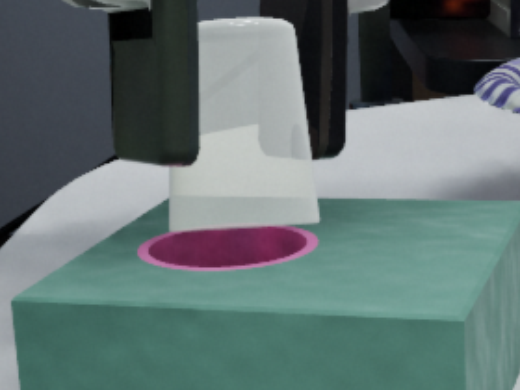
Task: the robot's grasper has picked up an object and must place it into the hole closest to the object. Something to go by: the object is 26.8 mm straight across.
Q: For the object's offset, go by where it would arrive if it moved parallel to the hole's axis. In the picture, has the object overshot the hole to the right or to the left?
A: It has overshot to the right.
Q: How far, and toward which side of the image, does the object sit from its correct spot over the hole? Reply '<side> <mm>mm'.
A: right 3mm
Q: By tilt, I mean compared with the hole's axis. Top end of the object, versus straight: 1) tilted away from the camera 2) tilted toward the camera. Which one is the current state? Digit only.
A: 1
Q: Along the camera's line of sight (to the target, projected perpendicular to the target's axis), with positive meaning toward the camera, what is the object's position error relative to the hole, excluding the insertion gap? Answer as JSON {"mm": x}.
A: {"mm": 3}
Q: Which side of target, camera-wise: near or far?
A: Near.
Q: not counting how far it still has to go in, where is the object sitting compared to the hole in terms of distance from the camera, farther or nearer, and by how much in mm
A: nearer, 3 mm
